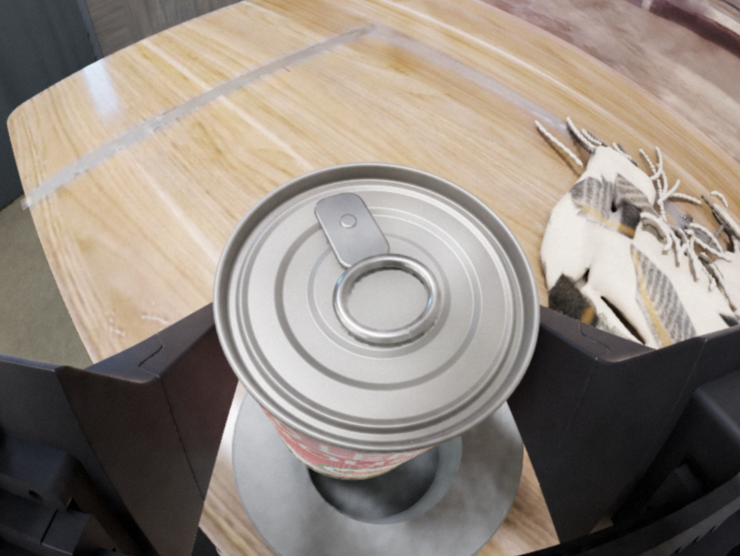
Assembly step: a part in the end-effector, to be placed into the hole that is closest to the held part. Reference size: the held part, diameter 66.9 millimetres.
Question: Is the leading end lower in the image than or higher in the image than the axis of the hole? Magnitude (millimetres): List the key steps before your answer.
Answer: Leading end at (352, 402), hole at (384, 446)
Gap along the axis ≈ 3.4 mm
Pushed straight in, it lands at (351, 403)
Its miss has a component of 43.8 px up in the image
Scale that way ≈ 2.26 px/mm
Offset = 43.8 / 2.26 = 19.4 mm
Final answer: Higher, 19.4 mm
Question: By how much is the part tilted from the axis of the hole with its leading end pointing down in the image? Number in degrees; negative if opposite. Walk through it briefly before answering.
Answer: Leading end at (352, 402)
50 mm back along its center line: (362, 364)
If it were straight, that would be at (363, 367)
The difference has a component of 2.9 px up in the image
At about 3.05 px/mm, that's 2.9 / 3.05 = 1.0 mm
Its tail end leans asin(1.0 / 50) = 1° that way, so its leading end points down in the image
Final answer: 1
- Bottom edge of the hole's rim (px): (387, 524)
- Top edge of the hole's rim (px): (381, 371)
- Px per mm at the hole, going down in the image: 2.3
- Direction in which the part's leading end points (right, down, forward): [0.00, 0.61, 0.80]
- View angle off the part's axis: 14 degrees
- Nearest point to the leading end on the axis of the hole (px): (385, 445)
